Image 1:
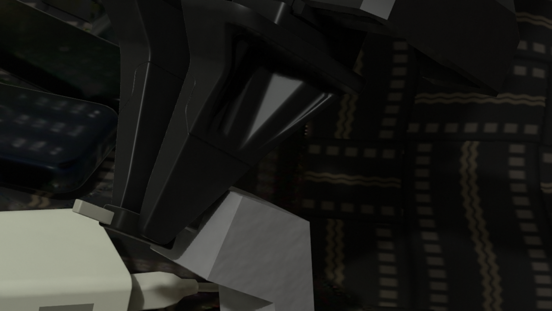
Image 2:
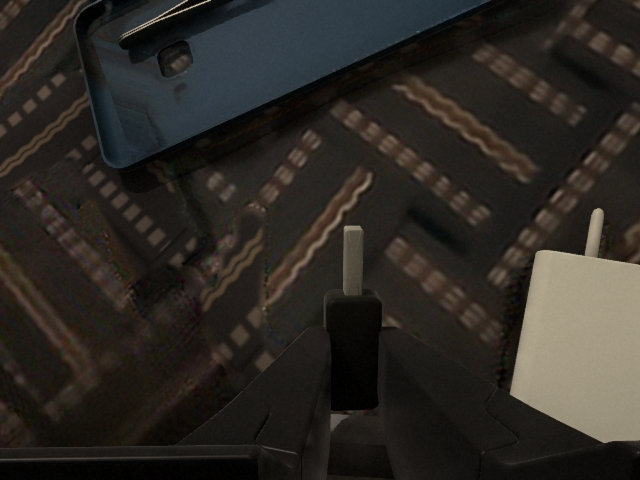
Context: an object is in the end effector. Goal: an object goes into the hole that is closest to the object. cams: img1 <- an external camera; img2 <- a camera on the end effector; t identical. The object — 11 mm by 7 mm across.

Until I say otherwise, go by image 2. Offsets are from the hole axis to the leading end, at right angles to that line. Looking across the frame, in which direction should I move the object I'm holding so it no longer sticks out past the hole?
To the right.

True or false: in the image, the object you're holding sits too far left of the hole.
True

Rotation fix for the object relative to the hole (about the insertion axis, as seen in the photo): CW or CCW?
CW

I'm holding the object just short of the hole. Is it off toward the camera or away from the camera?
It's off away from the camera.

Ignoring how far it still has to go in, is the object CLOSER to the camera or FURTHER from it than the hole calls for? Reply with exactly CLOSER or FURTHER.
FURTHER

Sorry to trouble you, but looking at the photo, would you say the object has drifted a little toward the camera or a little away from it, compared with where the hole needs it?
away
